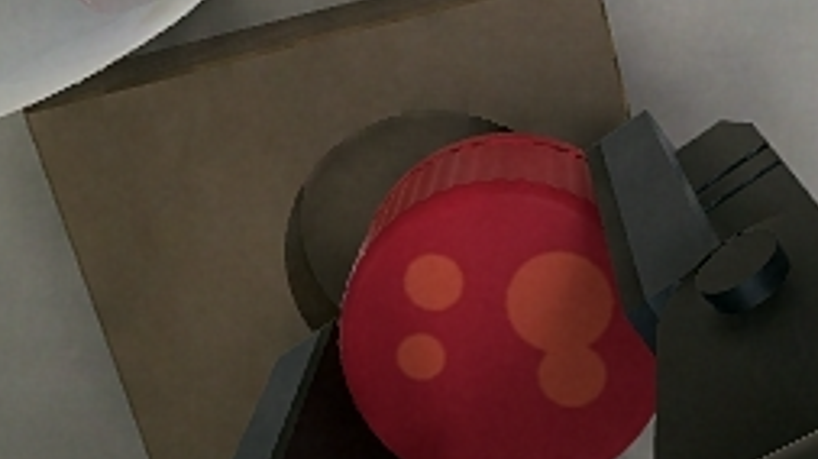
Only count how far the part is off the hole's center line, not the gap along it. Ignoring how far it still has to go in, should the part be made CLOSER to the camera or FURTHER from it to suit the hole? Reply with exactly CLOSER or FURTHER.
FURTHER

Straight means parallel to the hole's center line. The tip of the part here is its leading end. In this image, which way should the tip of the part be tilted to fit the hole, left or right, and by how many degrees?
Left, 3 degrees

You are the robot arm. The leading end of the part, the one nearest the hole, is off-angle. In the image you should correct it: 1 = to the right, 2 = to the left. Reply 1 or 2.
2

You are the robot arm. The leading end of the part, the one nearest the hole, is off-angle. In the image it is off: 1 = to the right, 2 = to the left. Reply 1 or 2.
1

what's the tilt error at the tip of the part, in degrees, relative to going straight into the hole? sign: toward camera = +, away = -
-3°

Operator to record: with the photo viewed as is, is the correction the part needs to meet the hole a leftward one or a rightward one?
Leftward

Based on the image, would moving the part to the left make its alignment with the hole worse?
No
